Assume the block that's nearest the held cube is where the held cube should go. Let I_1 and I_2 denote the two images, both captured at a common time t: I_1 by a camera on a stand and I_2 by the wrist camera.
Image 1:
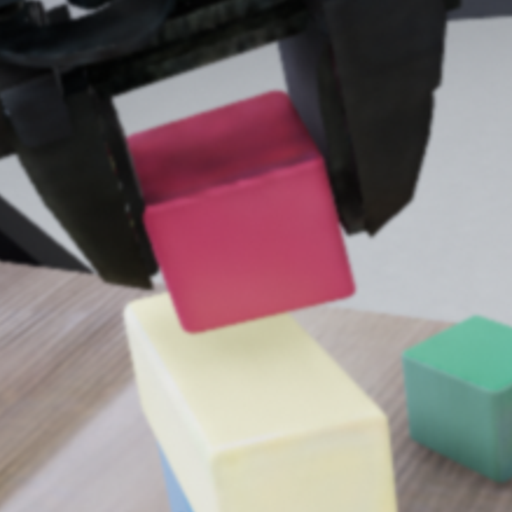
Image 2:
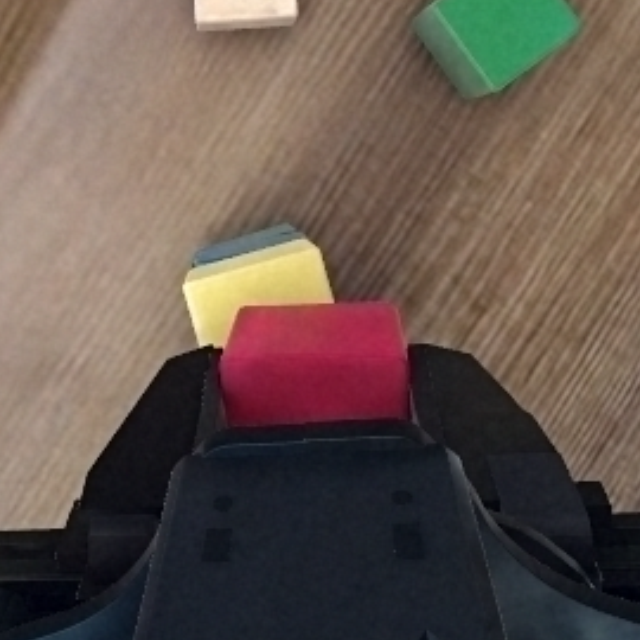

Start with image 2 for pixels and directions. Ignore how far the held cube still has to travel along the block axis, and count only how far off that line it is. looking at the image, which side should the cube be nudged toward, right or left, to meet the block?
left
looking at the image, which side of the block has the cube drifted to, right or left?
right
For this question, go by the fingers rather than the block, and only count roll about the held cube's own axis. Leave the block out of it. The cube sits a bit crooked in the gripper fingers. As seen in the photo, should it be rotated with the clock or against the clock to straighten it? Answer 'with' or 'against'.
against
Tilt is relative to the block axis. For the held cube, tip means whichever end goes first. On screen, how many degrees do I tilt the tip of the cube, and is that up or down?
9.8°, down
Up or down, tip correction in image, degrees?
Down 9.8°
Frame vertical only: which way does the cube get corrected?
Toward the bottom
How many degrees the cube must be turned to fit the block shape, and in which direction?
12.1° counterclockwise
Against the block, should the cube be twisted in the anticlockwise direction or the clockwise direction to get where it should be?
anticlockwise
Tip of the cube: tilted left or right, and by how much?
Right by 6.3°
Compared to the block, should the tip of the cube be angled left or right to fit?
Left.
